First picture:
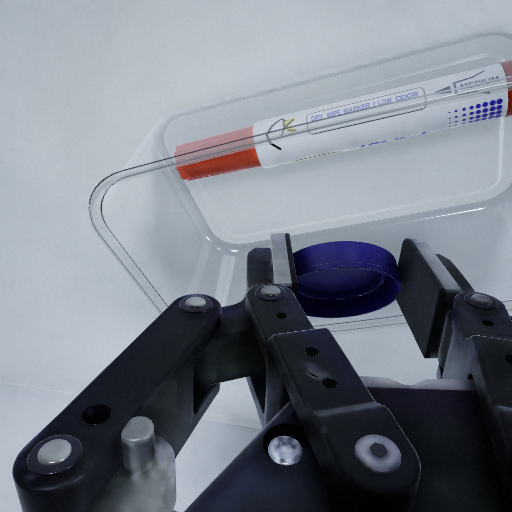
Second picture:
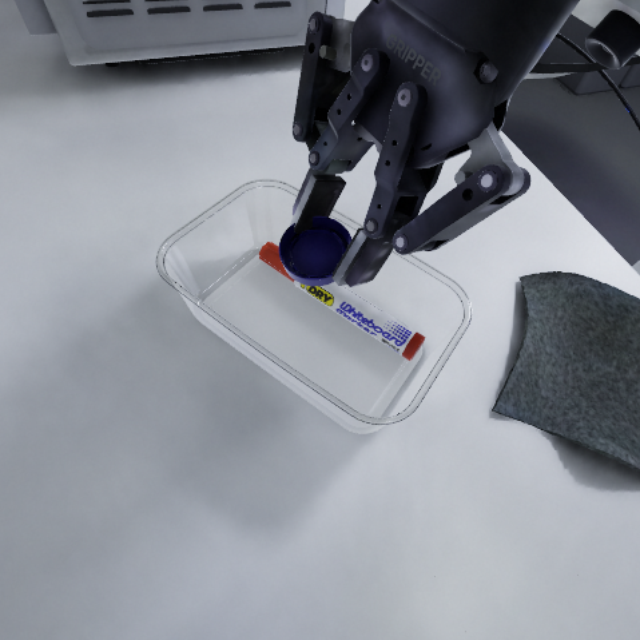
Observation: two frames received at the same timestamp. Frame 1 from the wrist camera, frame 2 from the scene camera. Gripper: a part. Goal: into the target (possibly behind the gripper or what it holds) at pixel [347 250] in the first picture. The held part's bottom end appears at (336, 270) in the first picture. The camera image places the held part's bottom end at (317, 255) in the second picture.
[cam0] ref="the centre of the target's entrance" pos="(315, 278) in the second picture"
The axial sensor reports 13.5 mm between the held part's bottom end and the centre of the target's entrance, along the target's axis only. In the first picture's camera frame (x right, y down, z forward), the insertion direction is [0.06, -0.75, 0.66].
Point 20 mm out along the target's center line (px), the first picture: (351, 293)
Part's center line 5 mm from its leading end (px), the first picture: (337, 283)
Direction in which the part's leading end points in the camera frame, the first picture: [0.00, -0.87, 0.49]
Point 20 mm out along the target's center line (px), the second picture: (317, 256)
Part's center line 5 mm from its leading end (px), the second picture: (316, 250)
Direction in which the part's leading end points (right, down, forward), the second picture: [0.02, 0.42, 0.91]
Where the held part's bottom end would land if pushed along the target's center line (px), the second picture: (316, 269)
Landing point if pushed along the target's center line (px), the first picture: (334, 242)
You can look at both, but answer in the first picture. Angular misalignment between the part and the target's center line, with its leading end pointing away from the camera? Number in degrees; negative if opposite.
-13
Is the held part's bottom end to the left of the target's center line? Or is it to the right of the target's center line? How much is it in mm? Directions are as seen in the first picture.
Left, 4.4 mm
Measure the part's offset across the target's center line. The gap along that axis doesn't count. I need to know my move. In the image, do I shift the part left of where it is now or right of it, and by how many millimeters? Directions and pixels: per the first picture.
Right of it, 4.4 mm
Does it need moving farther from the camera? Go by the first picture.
Yes.
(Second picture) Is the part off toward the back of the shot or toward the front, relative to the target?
Toward the back
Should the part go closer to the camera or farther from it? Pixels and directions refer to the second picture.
Closer
